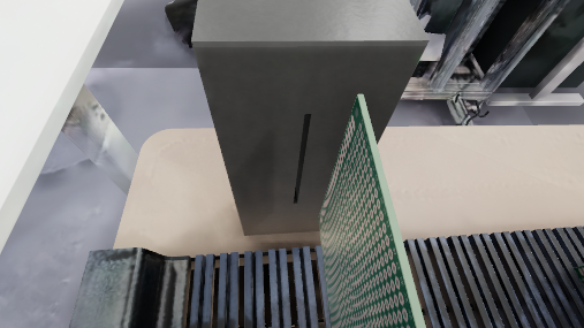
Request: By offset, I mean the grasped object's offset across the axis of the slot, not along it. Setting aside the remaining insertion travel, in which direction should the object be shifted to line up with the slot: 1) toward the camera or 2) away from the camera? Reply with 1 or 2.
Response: 2

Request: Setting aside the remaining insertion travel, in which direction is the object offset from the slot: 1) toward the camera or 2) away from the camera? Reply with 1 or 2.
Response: 1

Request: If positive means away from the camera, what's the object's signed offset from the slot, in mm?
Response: -31.7 mm

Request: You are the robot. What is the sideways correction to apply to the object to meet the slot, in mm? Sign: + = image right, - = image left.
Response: -13.4 mm

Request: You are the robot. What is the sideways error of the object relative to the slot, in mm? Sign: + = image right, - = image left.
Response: +13.4 mm

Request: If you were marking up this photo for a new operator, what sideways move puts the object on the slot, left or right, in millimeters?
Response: Left, 13.4 mm
